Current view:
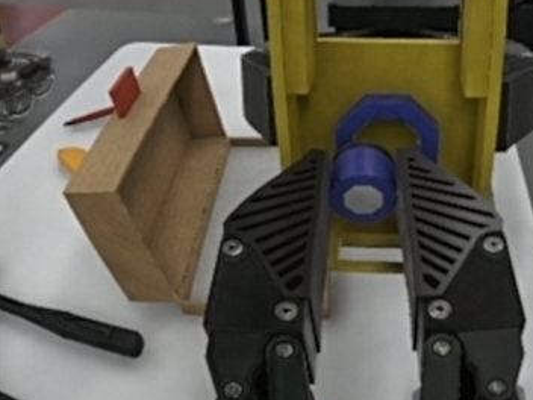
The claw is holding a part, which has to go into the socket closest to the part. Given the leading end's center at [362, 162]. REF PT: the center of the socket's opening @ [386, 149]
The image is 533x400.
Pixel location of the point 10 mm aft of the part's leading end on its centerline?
[363, 180]
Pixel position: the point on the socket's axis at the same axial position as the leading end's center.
[386, 153]
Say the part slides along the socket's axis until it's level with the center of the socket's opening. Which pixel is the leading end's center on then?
[363, 158]
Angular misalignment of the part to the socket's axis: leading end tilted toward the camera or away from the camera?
Toward
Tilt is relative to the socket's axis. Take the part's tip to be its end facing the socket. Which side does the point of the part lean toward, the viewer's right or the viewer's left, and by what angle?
The viewer's left, 5°
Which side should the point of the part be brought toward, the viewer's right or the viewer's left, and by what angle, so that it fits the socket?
The viewer's right, 5°
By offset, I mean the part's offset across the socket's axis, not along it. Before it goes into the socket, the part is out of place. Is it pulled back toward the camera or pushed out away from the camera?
Pushed out
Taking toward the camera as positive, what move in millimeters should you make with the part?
4.6 mm
